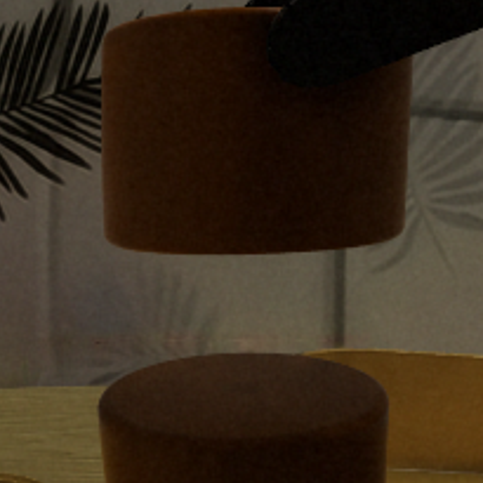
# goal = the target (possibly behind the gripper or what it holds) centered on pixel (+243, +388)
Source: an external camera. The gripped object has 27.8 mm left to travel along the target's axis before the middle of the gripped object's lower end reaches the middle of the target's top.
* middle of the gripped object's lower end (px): (254,234)
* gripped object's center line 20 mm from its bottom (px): (255,123)
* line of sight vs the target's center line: 72.4°
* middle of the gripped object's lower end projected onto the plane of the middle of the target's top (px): (253,382)
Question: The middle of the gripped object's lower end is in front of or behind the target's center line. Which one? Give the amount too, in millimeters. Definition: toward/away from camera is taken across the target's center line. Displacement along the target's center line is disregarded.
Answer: 3 mm behind
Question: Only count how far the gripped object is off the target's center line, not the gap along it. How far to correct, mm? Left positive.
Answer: 2 mm
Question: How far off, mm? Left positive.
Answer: -2 mm
